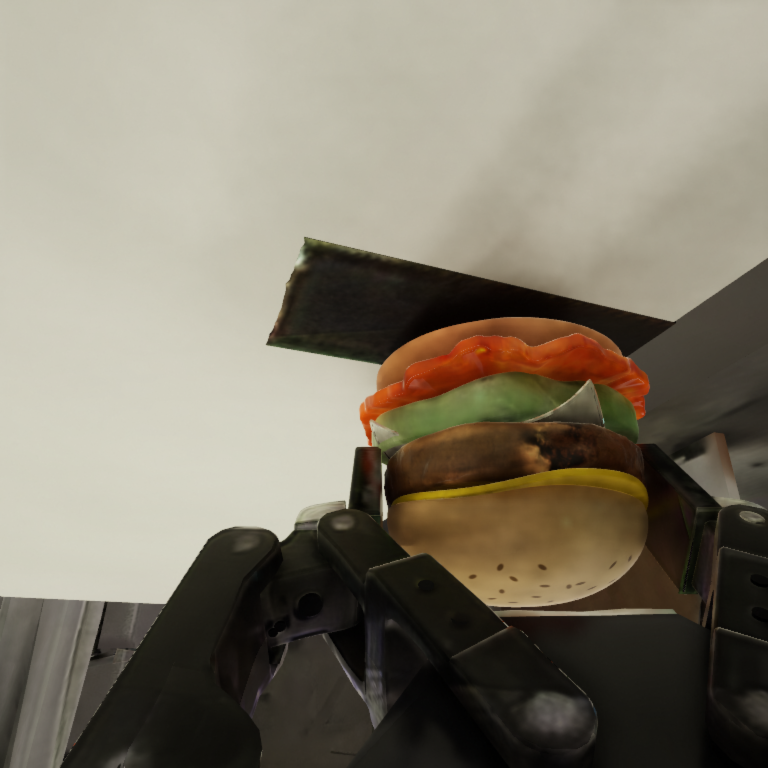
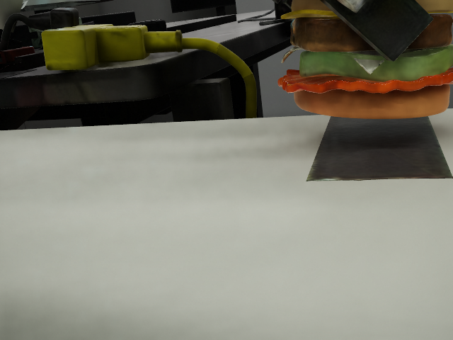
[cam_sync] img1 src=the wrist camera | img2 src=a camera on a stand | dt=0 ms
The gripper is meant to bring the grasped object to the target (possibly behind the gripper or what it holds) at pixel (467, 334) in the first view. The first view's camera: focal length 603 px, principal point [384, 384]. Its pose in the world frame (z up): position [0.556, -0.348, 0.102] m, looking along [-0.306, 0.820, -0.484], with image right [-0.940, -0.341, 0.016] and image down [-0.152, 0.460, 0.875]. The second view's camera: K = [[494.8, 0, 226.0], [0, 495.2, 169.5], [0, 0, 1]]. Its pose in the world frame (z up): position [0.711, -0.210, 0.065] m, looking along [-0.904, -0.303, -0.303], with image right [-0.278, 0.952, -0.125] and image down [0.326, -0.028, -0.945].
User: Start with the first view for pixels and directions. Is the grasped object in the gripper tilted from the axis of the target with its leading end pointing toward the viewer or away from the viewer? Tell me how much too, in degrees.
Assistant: Toward, 5°
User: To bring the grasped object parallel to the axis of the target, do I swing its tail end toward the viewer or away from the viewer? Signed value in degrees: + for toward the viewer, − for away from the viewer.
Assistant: +5
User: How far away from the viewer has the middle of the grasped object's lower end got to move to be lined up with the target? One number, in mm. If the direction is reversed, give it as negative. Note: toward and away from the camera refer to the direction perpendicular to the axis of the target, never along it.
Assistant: +0.3
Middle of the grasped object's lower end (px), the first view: [492, 372]
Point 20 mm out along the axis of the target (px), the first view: [473, 392]
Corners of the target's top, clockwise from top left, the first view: [303, 236], [676, 322], [573, 398], [265, 345]
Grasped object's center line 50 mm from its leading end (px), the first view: [511, 547]
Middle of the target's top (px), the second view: [376, 137]
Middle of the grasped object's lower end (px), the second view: [368, 105]
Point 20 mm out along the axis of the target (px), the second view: [375, 94]
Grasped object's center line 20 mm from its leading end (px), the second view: [370, 61]
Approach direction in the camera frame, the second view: [0.12, 0.94, 0.30]
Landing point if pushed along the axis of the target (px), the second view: [369, 134]
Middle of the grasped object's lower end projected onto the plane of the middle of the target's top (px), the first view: [487, 331]
